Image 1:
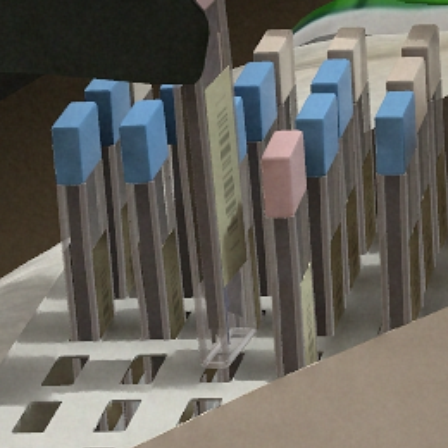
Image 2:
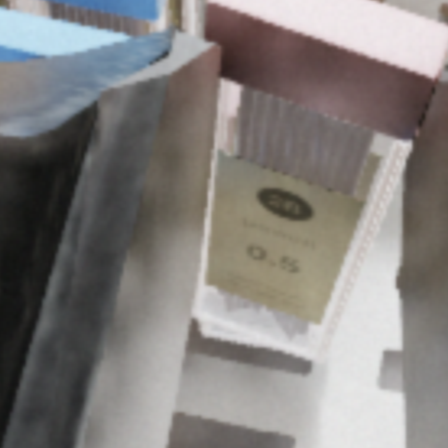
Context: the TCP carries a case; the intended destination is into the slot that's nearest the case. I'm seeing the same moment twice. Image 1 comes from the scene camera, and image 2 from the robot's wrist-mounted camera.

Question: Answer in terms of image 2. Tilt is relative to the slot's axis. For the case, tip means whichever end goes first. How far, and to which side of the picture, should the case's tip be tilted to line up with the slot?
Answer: 3° to the right
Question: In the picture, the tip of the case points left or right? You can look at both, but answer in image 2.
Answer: left
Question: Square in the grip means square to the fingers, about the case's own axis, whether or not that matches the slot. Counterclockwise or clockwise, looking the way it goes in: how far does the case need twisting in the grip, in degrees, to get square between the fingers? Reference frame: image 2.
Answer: counterclockwise, 15 degrees
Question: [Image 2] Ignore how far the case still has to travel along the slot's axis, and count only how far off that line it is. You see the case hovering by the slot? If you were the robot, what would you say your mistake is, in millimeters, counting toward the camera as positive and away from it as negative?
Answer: -2 mm
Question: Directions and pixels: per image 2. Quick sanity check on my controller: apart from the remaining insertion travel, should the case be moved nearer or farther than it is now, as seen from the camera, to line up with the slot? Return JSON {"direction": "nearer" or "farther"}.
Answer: {"direction": "nearer"}
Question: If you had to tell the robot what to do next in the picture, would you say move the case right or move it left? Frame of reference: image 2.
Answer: I'd say move it left.
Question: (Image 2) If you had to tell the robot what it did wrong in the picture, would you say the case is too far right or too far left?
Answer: I'd say it's too far right.
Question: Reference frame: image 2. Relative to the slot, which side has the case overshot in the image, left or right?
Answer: Right
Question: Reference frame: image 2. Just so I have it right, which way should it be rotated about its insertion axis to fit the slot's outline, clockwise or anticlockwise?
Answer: Anticlockwise
